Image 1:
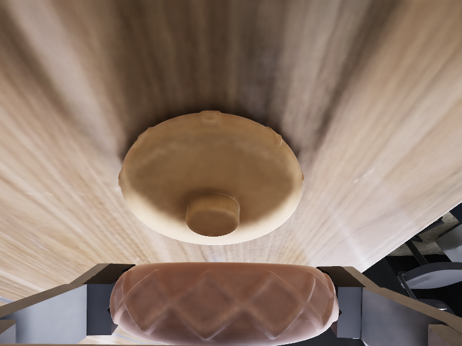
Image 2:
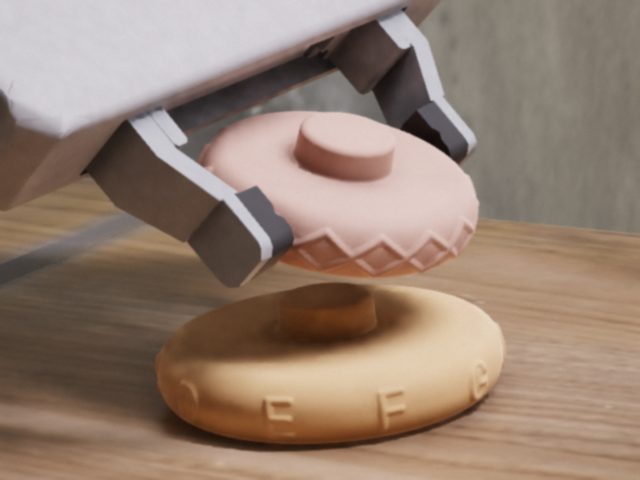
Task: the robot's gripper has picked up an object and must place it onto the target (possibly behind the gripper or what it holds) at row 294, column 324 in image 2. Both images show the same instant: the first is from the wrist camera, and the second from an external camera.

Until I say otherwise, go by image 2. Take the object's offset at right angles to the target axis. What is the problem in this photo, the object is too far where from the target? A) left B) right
B
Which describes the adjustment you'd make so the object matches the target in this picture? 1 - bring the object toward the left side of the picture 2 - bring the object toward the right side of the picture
1
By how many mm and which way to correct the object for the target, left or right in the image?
3.5 mm left
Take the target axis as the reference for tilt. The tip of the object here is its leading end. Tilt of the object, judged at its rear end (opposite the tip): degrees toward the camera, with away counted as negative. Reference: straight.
12°
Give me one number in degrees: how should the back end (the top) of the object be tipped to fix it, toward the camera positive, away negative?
-12°
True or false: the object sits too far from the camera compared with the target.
True
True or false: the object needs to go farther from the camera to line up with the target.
False
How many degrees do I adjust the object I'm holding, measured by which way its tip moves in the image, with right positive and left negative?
14°
